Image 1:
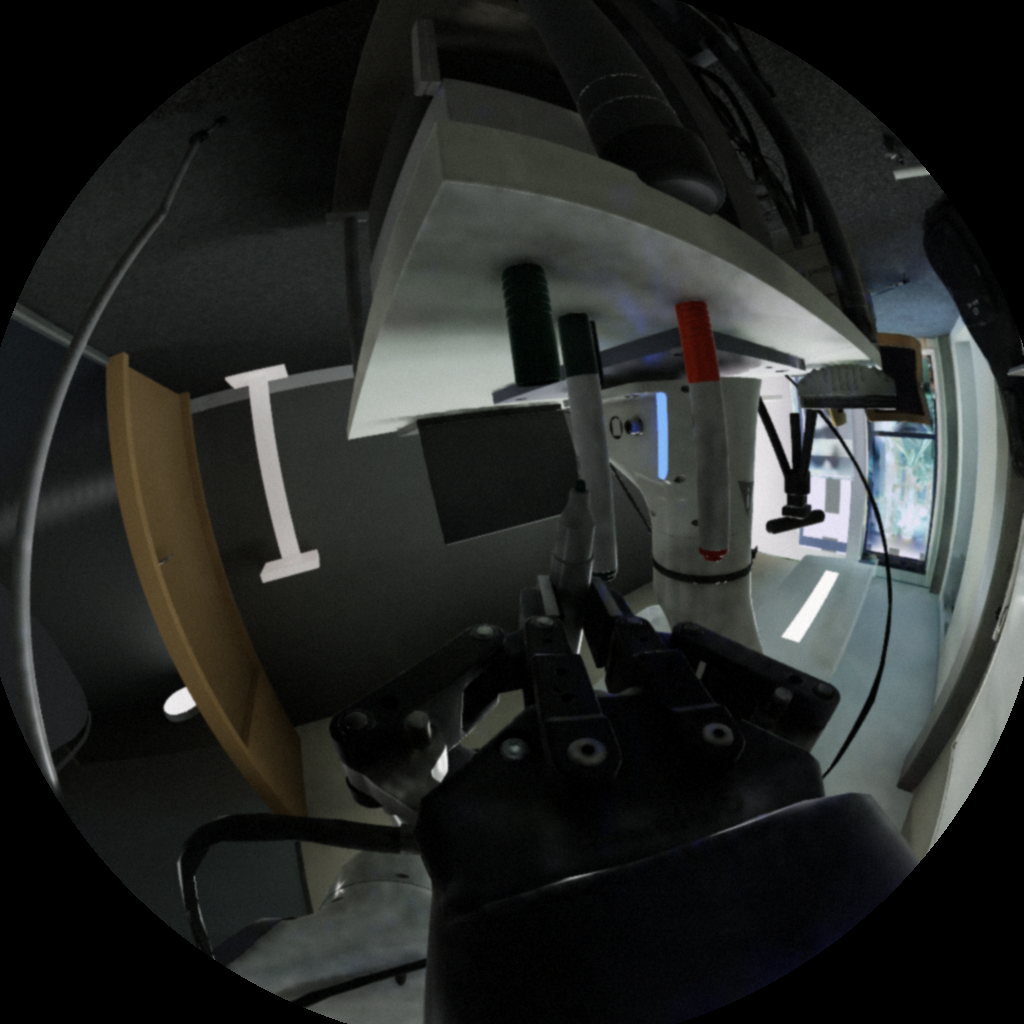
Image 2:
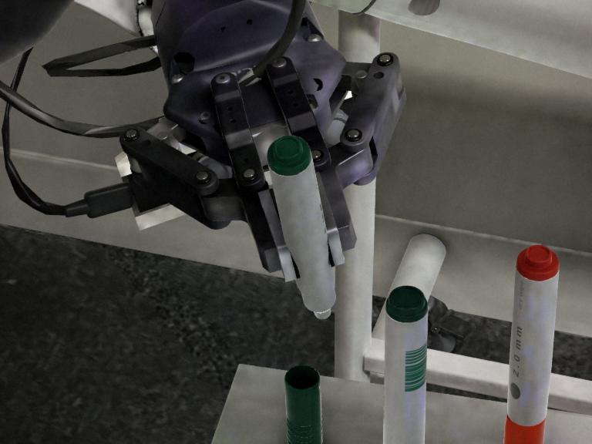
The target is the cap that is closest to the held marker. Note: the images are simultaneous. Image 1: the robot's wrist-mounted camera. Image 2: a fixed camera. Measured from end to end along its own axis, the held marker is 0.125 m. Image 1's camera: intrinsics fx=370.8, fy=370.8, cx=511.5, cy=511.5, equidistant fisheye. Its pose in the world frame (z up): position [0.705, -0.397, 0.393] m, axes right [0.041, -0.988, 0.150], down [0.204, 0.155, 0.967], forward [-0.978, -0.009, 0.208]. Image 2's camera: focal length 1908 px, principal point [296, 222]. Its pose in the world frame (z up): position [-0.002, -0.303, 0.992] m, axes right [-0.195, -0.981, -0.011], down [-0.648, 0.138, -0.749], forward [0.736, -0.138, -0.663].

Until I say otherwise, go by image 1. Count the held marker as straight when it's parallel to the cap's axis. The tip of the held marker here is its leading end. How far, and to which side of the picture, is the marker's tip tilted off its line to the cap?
11° to the right
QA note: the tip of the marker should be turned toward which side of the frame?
Left
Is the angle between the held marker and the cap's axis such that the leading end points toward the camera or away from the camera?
Toward
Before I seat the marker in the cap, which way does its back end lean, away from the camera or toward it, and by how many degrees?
Away from the camera, by 11 degrees.
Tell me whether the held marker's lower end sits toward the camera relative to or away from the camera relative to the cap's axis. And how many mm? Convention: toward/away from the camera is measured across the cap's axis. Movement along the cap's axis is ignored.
Away, 2 mm
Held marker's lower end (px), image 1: [581, 479]
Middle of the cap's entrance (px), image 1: [539, 382]
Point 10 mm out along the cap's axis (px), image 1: [543, 410]
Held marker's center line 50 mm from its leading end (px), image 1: [568, 595]
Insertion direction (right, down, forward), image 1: [-0.15, -0.97, -0.21]
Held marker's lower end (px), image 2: [323, 317]
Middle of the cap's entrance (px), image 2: [302, 377]
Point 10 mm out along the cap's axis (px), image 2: [302, 361]
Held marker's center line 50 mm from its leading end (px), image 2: [310, 254]
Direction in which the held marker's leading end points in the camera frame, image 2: [0.12, 0.56, 0.82]
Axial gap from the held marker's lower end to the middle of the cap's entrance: 36 mm
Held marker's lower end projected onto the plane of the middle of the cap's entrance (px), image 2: [324, 374]
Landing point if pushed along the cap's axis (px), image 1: [567, 379]
